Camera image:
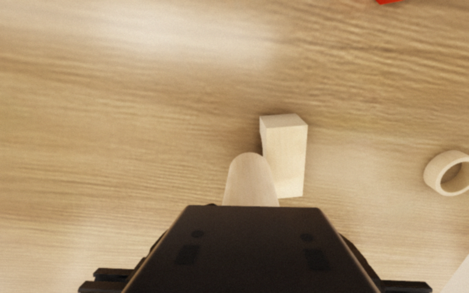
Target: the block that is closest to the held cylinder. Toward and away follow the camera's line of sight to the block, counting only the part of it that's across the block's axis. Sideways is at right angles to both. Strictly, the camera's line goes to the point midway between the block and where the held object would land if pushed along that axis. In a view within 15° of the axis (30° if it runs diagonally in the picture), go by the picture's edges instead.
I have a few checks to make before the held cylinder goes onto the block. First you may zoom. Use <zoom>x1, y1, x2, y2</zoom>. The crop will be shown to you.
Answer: <zoom>160, 40, 380, 260</zoom>
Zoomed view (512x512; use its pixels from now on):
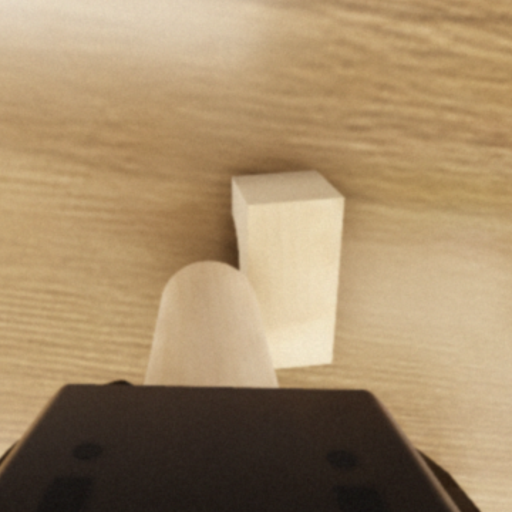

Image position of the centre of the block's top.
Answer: (293, 290)

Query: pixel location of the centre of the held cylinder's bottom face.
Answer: (208, 305)

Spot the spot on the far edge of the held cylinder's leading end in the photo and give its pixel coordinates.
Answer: (225, 346)

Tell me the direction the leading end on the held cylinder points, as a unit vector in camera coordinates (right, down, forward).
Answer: [0.05, -0.28, 0.96]

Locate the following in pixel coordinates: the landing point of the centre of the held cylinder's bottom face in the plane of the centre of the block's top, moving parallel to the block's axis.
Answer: (206, 296)

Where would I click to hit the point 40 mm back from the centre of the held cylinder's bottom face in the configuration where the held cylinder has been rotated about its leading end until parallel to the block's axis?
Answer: (229, 387)

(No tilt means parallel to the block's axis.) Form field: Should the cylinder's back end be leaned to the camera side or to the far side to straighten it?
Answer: The back end should be leaned 10.6° to the far side.

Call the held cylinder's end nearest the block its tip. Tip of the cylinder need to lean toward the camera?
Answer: Yes

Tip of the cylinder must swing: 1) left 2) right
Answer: 1

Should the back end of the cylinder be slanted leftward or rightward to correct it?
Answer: It should be slanted rightward.
